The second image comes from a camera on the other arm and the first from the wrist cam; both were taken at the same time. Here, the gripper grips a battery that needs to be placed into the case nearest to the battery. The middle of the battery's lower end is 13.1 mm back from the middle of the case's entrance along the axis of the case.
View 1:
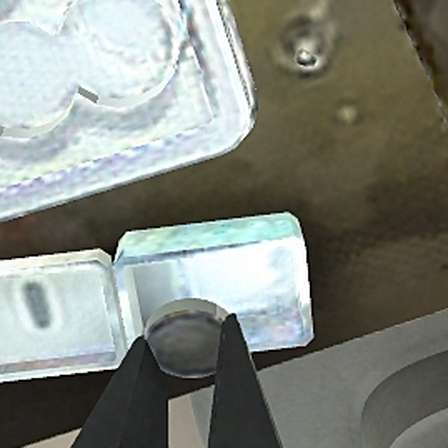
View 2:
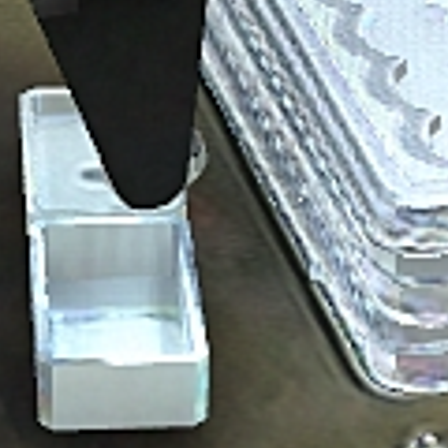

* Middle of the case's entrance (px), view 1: (215, 302)
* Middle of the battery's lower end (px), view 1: (191, 328)
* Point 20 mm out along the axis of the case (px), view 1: (217, 389)
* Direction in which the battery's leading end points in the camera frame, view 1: [-0.01, -0.52, 0.85]
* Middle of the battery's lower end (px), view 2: (155, 172)
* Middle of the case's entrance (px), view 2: (116, 287)
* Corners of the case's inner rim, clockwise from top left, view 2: (41, 225), (177, 221), (196, 354), (50, 358)
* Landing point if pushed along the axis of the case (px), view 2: (154, 272)
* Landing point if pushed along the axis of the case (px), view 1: (193, 277)
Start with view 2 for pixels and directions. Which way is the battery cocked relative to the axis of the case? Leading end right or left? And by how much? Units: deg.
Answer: Right, 11.5 deg
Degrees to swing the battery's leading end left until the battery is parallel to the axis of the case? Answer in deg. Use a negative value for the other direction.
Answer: 11.5
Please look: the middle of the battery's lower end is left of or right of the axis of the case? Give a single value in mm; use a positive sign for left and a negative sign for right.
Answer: -4.2
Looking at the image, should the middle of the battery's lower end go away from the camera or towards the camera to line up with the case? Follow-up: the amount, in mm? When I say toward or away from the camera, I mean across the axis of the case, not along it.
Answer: Towards, 3.0 mm
